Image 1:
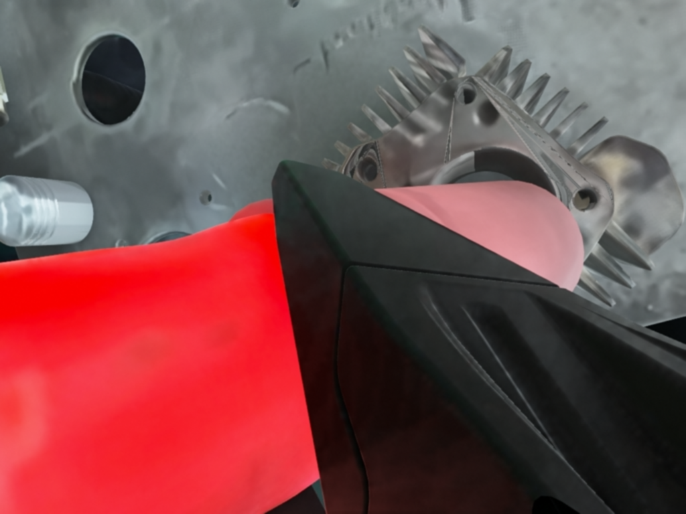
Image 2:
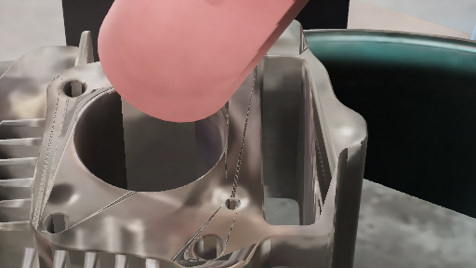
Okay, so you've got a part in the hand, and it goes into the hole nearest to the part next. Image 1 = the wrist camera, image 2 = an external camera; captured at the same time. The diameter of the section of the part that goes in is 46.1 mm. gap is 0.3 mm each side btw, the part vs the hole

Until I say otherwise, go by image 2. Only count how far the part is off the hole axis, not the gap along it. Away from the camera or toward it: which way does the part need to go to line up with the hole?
toward
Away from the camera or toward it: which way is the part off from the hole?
away
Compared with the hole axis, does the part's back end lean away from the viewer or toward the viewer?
toward
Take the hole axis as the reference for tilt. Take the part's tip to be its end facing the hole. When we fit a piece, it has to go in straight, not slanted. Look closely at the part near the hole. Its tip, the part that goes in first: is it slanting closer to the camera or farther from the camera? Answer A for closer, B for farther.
B
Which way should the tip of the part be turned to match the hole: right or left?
Right
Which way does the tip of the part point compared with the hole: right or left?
Left
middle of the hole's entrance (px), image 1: (486, 212)
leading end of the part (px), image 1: (506, 251)
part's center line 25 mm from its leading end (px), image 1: (471, 264)
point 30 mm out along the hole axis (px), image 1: (488, 209)
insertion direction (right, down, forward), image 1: [0.29, -0.07, 0.95]
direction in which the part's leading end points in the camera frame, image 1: [0.67, -0.16, 0.73]
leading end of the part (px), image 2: (168, 57)
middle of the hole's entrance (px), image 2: (150, 134)
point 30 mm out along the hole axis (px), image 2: (147, 65)
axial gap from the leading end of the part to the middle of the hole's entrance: 0.021 m
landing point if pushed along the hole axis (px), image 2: (169, 104)
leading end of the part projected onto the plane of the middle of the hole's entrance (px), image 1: (502, 248)
